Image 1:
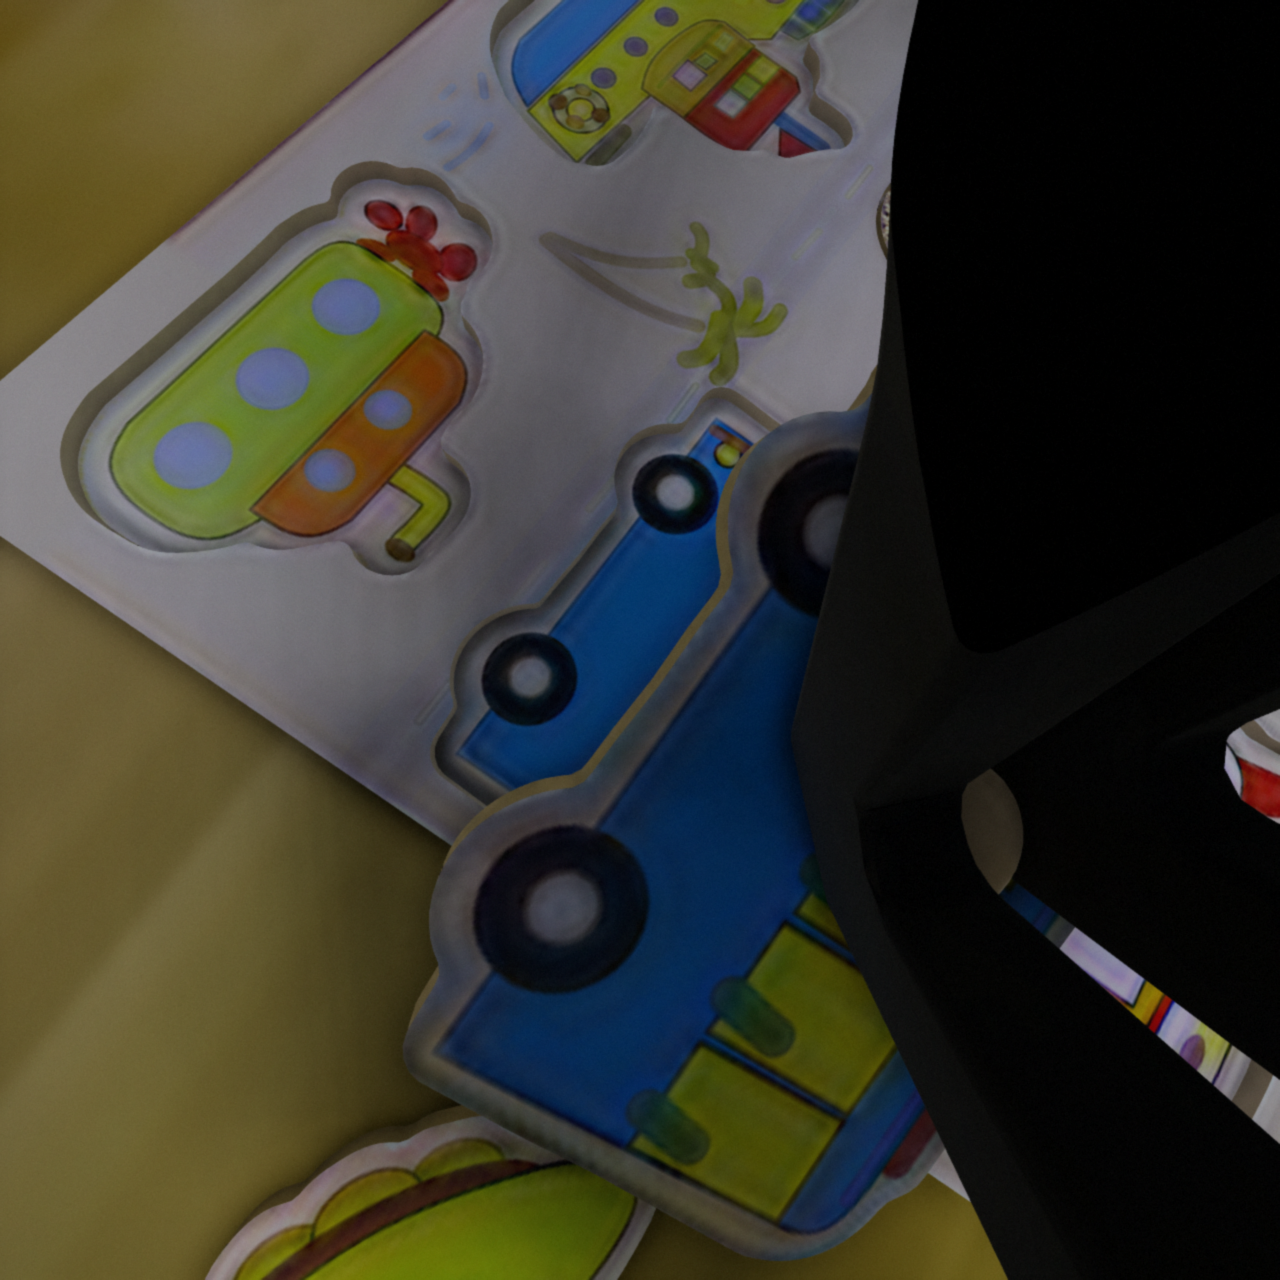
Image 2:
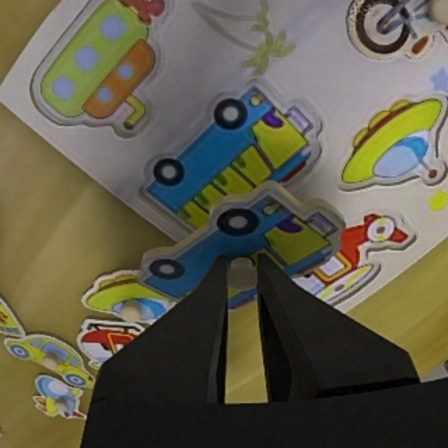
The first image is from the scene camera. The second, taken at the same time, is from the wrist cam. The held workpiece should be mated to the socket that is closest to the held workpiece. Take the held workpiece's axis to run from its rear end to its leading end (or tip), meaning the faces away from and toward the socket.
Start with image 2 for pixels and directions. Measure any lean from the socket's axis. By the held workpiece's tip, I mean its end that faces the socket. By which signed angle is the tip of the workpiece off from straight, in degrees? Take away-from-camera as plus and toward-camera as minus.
-15°

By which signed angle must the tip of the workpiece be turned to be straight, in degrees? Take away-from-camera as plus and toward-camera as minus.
+15°

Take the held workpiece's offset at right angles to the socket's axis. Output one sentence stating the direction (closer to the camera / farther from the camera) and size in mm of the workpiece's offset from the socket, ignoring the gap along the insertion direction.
The workpiece is 22.0 mm farther from the camera.

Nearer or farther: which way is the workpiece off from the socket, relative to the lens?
Farther

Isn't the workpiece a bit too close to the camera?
No

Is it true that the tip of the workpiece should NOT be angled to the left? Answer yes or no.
no

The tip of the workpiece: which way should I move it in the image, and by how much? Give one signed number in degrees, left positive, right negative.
2°

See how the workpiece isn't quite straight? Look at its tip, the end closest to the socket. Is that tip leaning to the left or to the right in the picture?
Right
